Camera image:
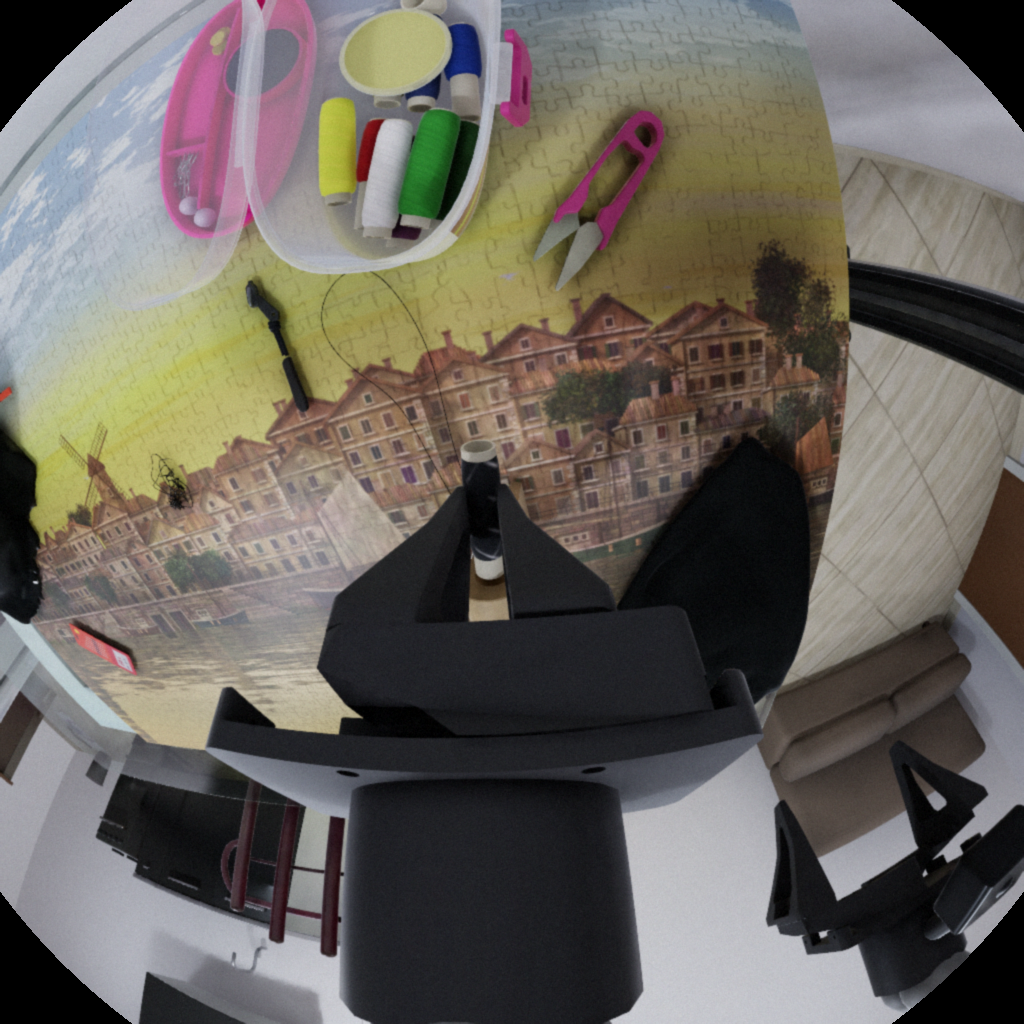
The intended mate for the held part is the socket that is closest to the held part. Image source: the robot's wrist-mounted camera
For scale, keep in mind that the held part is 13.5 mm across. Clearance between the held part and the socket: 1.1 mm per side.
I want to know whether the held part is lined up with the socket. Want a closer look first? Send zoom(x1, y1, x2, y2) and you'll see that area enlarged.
zoom(400, 460, 560, 620)
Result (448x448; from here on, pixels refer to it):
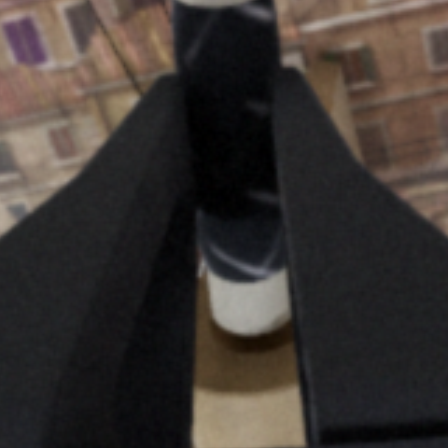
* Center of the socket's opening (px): (263, 315)
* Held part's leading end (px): (253, 307)
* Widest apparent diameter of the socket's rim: 110 px
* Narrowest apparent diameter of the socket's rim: 69 px
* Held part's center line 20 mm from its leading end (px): (241, 189)
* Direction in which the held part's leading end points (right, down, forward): [0.05, 0.85, 0.53]
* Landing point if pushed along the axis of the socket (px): (259, 325)
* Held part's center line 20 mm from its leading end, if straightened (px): (217, 192)
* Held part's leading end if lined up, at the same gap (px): (257, 298)

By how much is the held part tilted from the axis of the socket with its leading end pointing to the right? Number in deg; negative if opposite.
-8.9

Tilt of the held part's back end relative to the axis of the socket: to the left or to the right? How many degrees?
8.9 degrees right

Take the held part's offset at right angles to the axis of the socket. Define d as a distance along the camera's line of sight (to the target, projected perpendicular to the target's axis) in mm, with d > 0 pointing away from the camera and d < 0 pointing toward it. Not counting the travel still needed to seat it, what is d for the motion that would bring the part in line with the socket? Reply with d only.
1.8

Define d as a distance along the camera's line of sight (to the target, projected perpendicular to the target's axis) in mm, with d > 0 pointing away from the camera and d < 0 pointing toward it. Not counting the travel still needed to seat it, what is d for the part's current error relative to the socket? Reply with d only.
-1.8
